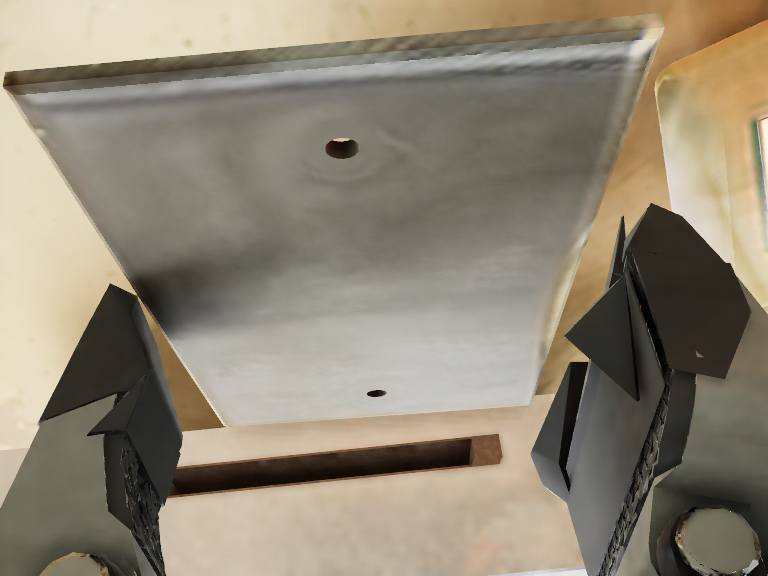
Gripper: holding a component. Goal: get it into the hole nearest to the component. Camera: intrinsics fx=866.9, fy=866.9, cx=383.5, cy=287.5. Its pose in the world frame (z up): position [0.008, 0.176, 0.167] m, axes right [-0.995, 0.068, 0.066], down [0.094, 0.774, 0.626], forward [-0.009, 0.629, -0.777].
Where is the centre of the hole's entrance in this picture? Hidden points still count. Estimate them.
[318, 467]
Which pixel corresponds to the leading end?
[377, 411]
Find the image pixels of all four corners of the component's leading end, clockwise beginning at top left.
[223, 416], [529, 395], [531, 406], [223, 428]
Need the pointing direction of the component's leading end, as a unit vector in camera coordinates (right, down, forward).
[0.03, 0.45, 0.89]
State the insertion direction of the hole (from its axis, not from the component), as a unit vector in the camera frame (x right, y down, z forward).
[0.05, 0.56, 0.83]
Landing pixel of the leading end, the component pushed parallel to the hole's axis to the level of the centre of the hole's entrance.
[380, 440]
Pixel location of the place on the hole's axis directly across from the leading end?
[311, 440]
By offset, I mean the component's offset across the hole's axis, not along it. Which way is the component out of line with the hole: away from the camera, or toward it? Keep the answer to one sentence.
It is out of line away from the camera.
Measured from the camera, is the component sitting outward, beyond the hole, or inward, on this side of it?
Outward
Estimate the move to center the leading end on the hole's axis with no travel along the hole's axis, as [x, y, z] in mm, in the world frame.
[14.4, 1.5, 4.8]
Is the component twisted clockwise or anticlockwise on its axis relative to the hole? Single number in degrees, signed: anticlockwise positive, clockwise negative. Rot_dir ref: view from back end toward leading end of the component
-2
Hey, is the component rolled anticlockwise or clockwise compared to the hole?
clockwise
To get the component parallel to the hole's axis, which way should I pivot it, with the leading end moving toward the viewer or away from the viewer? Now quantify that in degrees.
toward, 7 degrees
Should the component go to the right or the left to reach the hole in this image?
The left
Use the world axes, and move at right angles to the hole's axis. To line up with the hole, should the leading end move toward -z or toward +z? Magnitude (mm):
+z, 4.8 mm
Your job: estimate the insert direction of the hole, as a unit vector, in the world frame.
[0.00, 0.96, -0.29]
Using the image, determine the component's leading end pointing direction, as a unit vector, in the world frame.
[0.01, 0.91, -0.41]
